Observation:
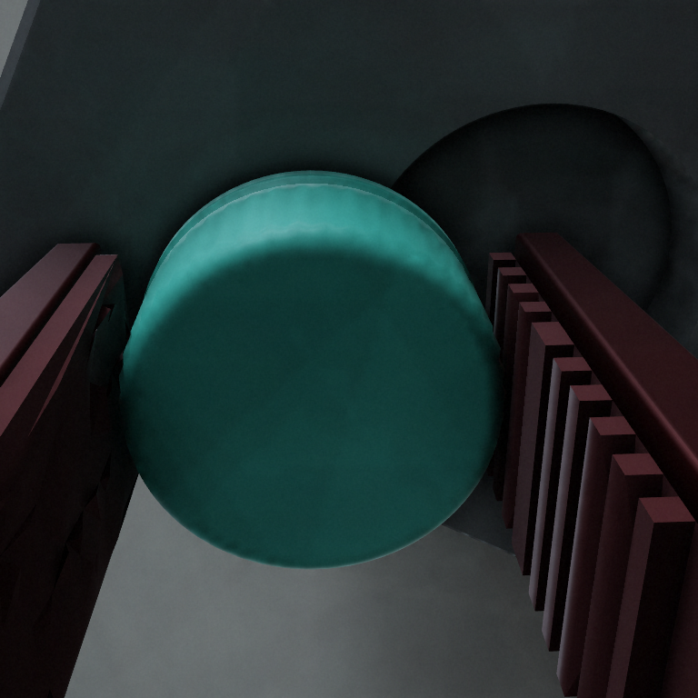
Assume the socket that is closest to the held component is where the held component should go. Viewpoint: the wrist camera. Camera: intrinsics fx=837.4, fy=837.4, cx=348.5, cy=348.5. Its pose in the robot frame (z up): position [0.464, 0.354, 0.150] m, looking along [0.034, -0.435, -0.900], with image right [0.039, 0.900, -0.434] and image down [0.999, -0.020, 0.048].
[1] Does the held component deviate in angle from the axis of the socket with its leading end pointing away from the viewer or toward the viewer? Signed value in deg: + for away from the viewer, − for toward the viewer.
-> 1

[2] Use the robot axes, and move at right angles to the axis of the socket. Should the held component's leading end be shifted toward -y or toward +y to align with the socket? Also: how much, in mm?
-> 21 mm +y

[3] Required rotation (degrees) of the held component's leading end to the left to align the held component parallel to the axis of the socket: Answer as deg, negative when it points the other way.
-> -1

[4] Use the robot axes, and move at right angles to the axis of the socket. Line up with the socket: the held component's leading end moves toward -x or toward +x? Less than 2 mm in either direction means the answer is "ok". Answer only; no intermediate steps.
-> -x

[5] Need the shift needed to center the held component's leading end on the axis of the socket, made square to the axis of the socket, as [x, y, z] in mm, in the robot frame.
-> [-3.7, 20.5, -8.8]

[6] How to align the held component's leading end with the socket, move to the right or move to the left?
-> Right

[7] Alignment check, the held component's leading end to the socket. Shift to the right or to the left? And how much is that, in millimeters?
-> 22 mm right

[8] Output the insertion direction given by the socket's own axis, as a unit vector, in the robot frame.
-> [-0.40, -0.42, -0.82]
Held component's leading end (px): x=312, y=336
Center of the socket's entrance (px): x=534, y=286
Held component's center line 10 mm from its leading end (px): x=313, y=380
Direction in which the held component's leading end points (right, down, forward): [-0.05, -0.41, 0.91]
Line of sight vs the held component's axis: 23°
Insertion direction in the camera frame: [-0.04, -0.42, 0.90]
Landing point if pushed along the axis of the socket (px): x=312, y=332
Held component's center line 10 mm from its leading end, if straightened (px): x=312, y=382
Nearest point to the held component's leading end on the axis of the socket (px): x=536, y=289
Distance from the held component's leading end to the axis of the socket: 23 mm
